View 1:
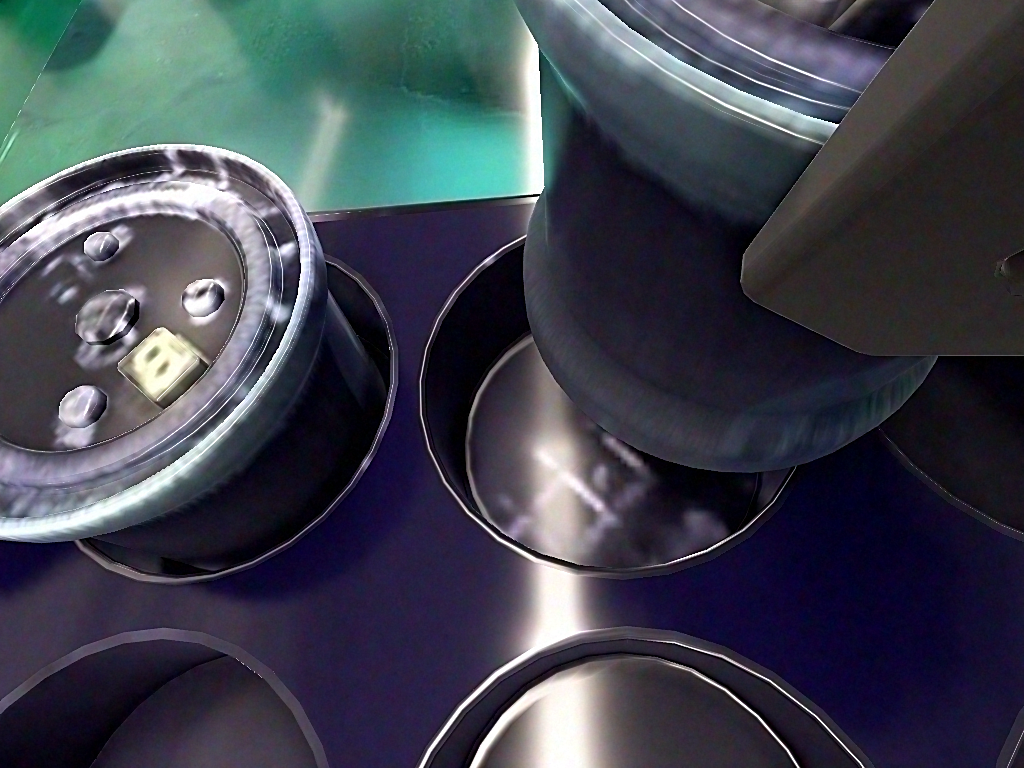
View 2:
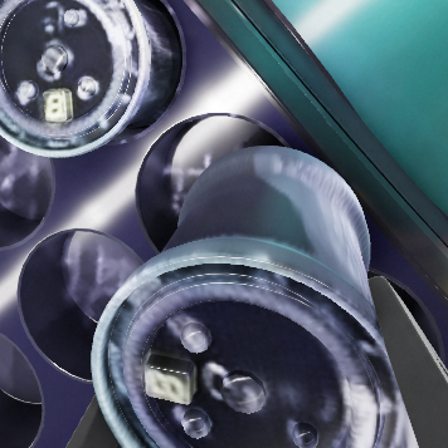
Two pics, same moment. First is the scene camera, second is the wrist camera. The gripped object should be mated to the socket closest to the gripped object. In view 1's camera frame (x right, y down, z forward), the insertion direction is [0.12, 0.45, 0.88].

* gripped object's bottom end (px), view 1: (714, 289)
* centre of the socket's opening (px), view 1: (606, 372)
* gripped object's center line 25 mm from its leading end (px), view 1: (756, 202)
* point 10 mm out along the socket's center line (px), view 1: (607, 345)
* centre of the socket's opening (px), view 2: (218, 200)
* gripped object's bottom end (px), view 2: (271, 229)
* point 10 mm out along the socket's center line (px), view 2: (213, 209)
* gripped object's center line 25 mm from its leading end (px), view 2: (264, 269)
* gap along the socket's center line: 7.5 mm
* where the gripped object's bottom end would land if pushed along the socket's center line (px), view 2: (272, 221)
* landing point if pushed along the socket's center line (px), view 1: (708, 311)

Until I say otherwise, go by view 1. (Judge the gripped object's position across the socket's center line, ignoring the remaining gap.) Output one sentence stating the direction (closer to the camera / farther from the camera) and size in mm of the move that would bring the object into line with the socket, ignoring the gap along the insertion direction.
Move it 16.9 mm closer to the camera.

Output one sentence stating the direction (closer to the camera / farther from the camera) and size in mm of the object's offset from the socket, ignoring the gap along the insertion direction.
The object is 16.9 mm farther from the camera.

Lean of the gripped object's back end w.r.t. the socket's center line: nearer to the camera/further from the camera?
nearer

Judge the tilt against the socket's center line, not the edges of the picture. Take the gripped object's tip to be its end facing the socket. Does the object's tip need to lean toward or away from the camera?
It needs to lean toward the camera.

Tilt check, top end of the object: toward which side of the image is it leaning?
Right

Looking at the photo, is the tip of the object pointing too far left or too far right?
It's pointing too far left.
